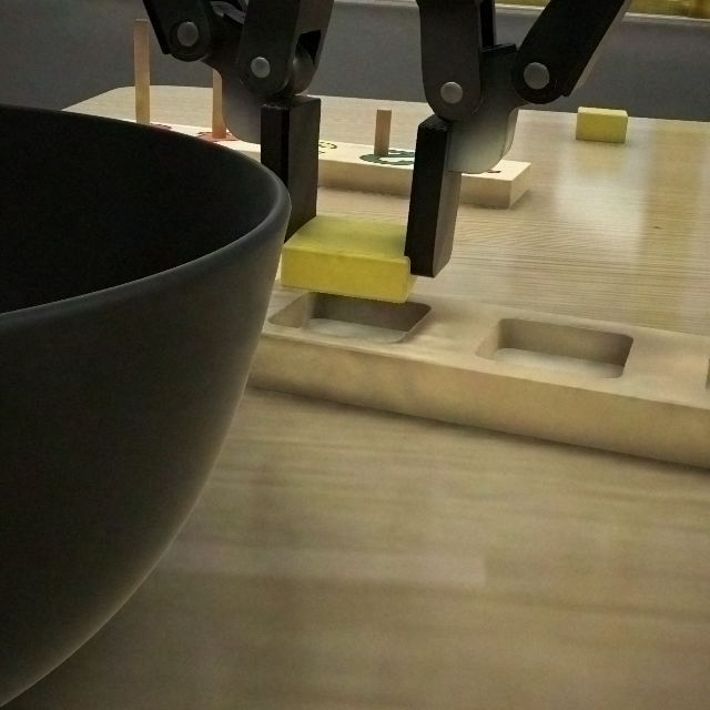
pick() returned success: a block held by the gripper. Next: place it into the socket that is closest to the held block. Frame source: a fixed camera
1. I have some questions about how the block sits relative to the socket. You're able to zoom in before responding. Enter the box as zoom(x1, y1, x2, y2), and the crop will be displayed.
zoom(230, 150, 550, 470)
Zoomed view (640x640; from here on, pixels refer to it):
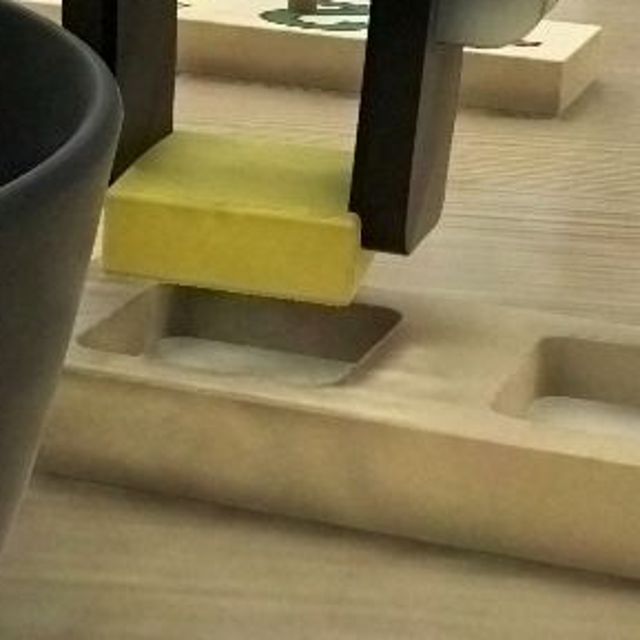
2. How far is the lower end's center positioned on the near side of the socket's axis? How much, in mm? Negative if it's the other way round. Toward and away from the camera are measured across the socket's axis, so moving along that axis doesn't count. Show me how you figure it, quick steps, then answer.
Lower end at (249, 255), socket at (244, 326)
Gap along the axis ≈ 9.4 mm
Pushed straight in, it lands at (244, 327)
Its miss has a component of 0.8 px to the near side
Scale that way ≈ 2.31 px/mm
Offset = 0.8 / 2.31 = 0.3 mm
=> 0.3
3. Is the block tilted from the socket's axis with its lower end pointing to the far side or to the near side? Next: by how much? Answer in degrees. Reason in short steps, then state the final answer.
If it were straight, the block would be seen about 75° from end-on
It's seen about 72° from end-on
Its top leans 75 - 72 = 3° to the near side, so its lower end points to the far side
=> 3 degrees to the far side
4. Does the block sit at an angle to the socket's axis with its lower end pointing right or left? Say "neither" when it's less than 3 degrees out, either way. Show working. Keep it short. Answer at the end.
Lower end at (249, 255)
10 mm back along its center line: (255, 177)
If it were straight, that would be at (254, 176)
The difference has a component of 0.9 px right
At about 8.15 px/mm, that's 0.9 / 8.15 = 0.1 mm
Its top leans asin(0.1 / 10) = 1° that way, so its lower end points left
=> neither
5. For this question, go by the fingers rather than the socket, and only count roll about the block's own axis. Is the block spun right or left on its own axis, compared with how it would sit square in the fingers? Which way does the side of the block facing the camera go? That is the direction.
Right
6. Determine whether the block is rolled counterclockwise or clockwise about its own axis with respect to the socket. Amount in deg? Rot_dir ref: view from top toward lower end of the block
7 degrees counterclockwise
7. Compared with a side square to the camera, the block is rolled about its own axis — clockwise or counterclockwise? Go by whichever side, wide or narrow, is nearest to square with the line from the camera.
Clockwise
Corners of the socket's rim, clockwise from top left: (64, 344), (170, 273), (411, 310), (330, 388)
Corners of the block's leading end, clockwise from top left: (159, 206), (388, 235), (349, 310), (98, 276)
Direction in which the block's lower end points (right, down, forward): [-0.07, 0.93, 0.37]
